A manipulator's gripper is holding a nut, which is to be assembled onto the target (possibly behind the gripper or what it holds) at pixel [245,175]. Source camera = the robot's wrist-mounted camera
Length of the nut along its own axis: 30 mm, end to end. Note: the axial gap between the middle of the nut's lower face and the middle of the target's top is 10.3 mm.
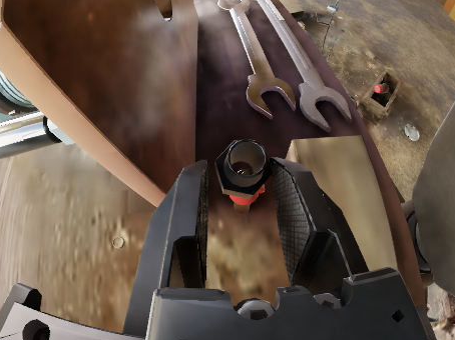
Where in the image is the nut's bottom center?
(240, 174)
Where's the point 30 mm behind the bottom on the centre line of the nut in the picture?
(247, 157)
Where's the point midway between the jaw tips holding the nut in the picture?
(243, 154)
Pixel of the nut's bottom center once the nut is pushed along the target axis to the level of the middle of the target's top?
(240, 183)
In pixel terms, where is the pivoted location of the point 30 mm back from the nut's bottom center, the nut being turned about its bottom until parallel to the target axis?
(243, 139)
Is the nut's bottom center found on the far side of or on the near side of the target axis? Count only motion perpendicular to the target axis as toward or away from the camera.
Near side
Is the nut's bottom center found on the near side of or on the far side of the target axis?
Near side
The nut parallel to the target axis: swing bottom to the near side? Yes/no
Yes
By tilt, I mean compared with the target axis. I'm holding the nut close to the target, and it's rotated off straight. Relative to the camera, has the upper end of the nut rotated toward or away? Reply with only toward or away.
toward
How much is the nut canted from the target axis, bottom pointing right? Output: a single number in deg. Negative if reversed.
-4
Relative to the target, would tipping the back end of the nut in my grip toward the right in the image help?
No
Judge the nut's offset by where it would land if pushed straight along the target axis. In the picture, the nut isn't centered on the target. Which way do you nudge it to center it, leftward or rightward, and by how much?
Rightward, 2.3 mm
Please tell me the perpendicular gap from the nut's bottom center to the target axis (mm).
5.3 mm
